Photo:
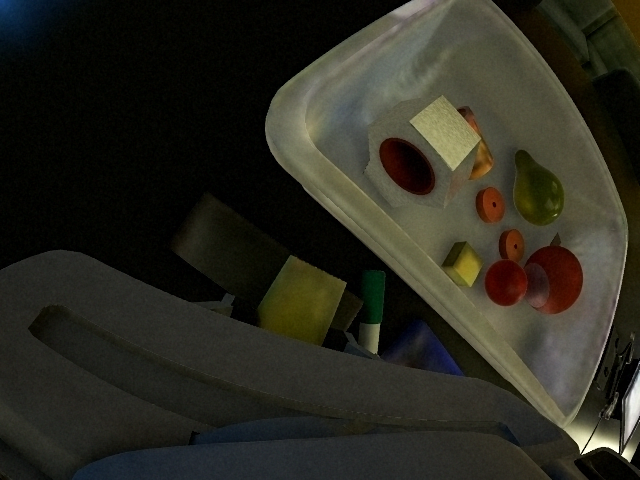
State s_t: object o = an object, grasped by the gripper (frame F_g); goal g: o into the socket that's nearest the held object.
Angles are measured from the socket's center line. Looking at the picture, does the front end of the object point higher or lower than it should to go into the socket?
higher
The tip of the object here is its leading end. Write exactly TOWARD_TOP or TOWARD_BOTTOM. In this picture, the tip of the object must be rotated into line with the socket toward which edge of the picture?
TOWARD_BOTTOM
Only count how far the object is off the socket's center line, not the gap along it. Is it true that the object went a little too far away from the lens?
No
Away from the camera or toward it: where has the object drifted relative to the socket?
Toward it
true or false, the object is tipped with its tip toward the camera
true
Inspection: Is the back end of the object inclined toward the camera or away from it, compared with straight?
The back end is inclined 10° away from the camera.
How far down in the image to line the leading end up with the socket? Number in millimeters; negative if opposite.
-7.3
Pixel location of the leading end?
[318, 268]
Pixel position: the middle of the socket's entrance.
[405, 167]
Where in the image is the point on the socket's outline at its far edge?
[394, 179]
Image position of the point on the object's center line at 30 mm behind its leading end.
[292, 320]
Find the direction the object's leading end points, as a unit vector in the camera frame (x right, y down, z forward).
[0.45, -0.89, 0.08]
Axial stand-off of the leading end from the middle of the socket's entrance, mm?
86.5 mm
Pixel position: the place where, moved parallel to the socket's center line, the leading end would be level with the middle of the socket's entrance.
[418, 171]
